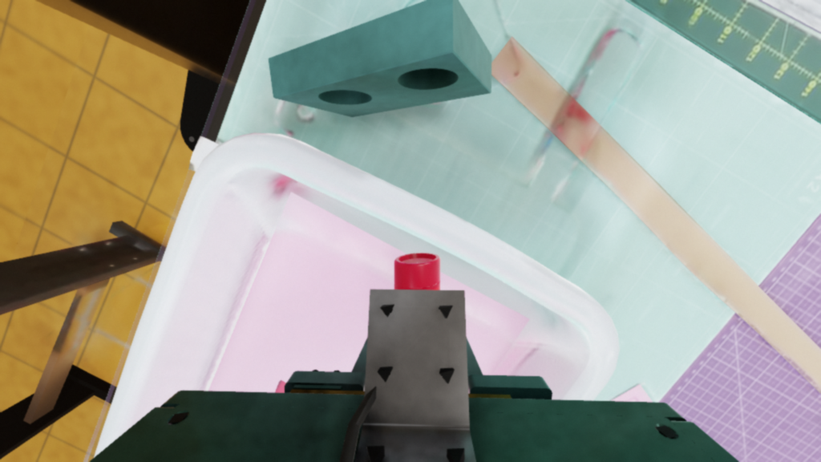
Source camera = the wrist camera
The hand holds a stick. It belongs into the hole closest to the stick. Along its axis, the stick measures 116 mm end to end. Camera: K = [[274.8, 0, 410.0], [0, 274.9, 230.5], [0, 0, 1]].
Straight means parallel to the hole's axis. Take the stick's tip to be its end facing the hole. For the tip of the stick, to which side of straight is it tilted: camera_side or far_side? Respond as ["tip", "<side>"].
["tip", "far_side"]
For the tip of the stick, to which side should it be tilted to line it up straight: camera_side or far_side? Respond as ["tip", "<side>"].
["tip", "camera_side"]
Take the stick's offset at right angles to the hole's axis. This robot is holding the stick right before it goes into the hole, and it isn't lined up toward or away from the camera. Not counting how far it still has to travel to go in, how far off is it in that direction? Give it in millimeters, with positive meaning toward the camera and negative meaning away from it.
-8 mm
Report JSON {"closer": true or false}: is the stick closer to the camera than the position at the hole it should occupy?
{"closer": false}
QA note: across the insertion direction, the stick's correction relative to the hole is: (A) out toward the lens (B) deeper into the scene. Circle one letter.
A
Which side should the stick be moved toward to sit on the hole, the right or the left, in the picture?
right
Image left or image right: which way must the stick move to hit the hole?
Image right
